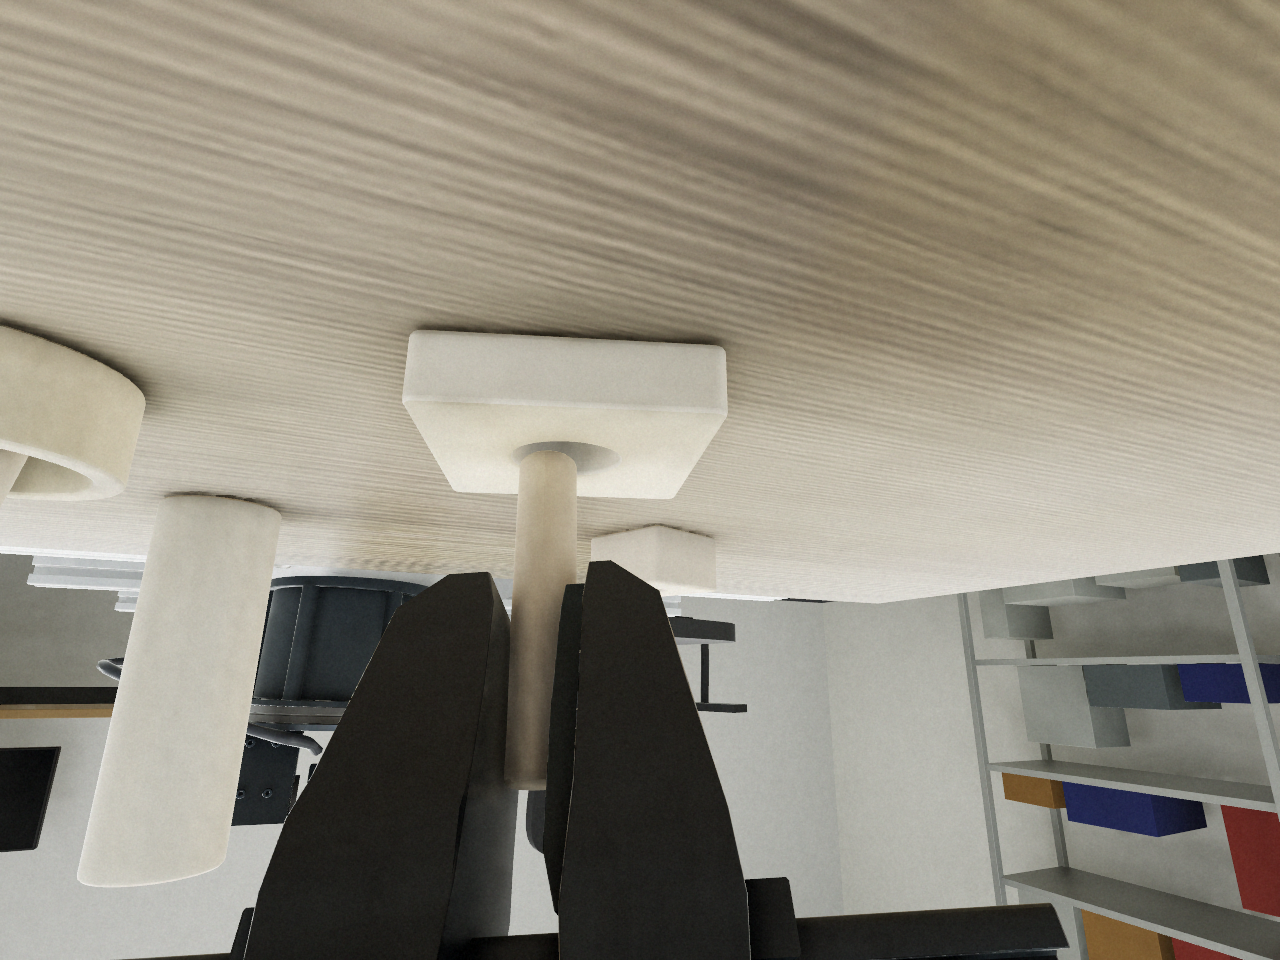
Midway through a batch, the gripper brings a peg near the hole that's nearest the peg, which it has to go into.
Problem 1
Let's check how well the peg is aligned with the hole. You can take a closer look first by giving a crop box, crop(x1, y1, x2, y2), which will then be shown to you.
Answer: crop(400, 380, 710, 690)
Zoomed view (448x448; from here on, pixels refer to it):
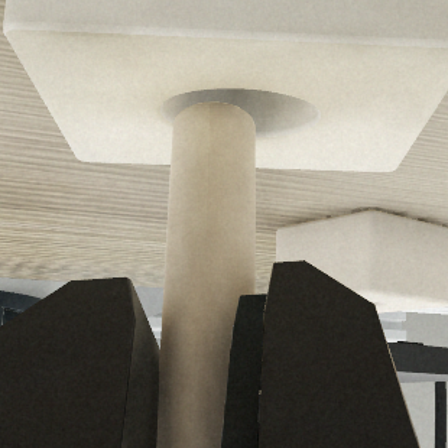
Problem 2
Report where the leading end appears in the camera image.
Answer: [214, 122]
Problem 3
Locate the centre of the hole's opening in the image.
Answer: [241, 116]
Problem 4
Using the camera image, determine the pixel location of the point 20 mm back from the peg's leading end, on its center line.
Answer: [209, 290]
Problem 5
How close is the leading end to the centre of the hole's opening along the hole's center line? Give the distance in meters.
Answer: 0.0017 m
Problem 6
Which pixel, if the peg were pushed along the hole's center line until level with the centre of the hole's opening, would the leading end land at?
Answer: [215, 107]
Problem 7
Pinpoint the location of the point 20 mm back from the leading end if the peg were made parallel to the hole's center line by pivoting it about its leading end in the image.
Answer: [205, 306]
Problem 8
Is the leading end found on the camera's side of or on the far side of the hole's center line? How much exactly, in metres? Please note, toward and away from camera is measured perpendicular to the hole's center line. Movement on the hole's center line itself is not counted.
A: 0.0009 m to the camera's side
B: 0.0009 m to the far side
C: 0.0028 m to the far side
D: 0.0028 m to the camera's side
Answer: D
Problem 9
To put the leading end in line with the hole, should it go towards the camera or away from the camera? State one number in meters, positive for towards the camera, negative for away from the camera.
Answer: -0.0028
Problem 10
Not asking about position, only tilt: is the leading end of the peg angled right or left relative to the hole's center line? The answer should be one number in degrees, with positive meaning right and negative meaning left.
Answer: -1
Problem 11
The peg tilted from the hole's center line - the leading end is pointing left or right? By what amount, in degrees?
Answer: 1° left
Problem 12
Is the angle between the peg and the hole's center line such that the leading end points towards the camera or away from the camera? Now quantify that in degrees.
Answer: 17° away
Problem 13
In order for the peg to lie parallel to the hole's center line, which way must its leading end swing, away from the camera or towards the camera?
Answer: towards
